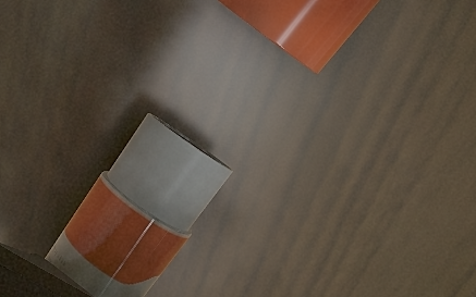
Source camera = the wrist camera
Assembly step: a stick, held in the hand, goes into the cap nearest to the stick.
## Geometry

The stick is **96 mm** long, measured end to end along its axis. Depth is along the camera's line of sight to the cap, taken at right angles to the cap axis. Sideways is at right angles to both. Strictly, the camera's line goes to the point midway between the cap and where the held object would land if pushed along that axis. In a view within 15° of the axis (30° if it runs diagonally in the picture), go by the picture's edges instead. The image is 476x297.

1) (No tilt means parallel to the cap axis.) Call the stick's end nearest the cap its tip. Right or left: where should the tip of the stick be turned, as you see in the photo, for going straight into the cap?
right
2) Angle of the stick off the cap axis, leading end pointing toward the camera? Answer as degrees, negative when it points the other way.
-10
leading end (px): (190, 141)
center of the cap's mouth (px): (264, 34)
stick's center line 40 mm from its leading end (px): (97, 271)
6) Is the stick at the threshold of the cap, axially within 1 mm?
no
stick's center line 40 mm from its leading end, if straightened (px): (98, 259)
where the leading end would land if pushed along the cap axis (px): (271, 39)
